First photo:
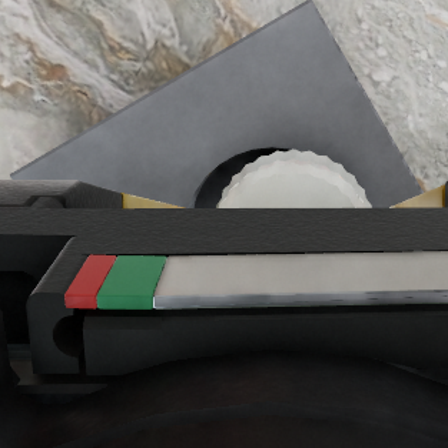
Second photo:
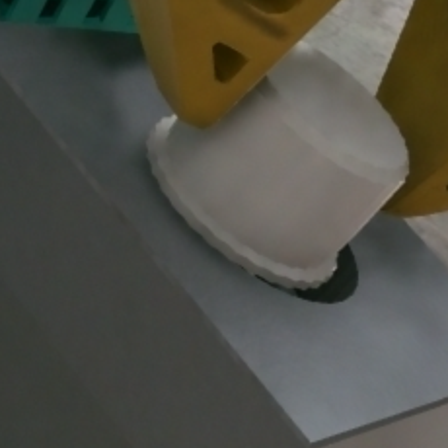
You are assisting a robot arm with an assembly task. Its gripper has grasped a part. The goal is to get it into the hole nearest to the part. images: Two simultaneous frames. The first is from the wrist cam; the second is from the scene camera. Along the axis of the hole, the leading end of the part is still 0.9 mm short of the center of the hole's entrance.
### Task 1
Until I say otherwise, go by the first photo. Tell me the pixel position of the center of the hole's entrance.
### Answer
(272, 235)
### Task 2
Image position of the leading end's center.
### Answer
(293, 229)
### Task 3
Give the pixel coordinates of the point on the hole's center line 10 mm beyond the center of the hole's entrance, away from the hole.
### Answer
(270, 245)
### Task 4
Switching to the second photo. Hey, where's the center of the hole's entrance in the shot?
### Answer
(258, 211)
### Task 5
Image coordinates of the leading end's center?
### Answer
(241, 203)
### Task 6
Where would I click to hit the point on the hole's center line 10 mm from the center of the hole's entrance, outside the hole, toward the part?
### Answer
(299, 162)
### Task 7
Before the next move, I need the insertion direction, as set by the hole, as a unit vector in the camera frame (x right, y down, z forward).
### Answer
[-0.61, 0.70, 0.38]
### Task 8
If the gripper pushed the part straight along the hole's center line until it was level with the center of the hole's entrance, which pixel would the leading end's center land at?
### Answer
(237, 208)
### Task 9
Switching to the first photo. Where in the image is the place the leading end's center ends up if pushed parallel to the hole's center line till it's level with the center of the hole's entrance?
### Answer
(293, 228)
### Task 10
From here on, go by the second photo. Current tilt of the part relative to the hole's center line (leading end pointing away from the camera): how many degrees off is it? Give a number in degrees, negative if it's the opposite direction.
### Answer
0
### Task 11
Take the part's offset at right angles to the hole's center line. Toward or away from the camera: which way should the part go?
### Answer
Away from the camera
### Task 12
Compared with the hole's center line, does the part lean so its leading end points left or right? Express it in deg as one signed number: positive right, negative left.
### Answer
-1
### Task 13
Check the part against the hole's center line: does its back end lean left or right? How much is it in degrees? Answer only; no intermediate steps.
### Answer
1° right
